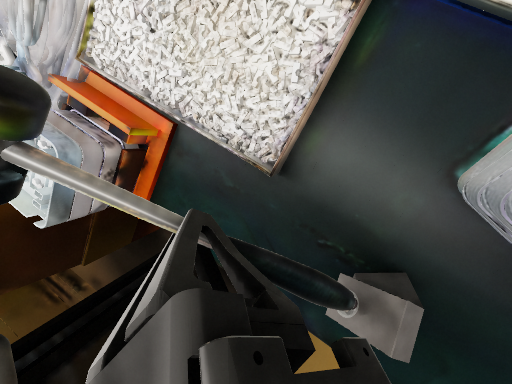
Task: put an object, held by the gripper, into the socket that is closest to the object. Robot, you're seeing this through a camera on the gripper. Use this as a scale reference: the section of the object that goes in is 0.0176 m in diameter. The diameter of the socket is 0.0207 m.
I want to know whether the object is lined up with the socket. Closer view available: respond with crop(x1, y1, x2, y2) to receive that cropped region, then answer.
crop(280, 260, 390, 370)
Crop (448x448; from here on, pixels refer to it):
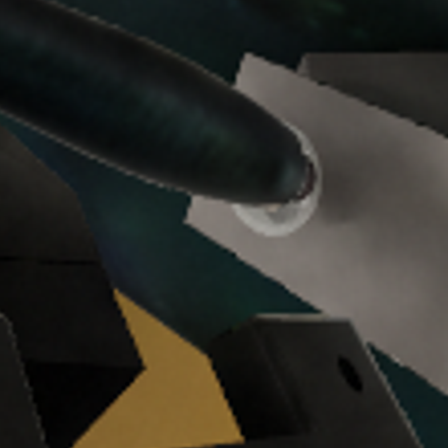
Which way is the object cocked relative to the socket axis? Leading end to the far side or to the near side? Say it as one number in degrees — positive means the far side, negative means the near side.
-1
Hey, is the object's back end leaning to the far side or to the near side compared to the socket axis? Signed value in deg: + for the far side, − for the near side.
+1
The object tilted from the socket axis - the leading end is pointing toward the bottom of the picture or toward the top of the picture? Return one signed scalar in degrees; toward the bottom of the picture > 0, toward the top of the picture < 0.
0
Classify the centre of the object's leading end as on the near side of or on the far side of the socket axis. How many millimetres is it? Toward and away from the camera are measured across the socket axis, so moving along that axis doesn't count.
near side, 13.6 mm
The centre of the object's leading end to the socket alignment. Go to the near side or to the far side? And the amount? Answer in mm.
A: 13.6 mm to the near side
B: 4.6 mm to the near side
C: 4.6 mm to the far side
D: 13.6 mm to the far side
D
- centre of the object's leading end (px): (297, 177)
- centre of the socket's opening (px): (271, 175)
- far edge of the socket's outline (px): (234, 159)
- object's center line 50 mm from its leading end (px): (141, 107)
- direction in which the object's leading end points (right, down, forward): [0.77, 0.47, 0.43]
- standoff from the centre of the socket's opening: 10.6 mm
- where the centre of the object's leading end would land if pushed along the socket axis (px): (326, 189)
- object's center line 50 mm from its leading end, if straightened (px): (142, 110)
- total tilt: 1°
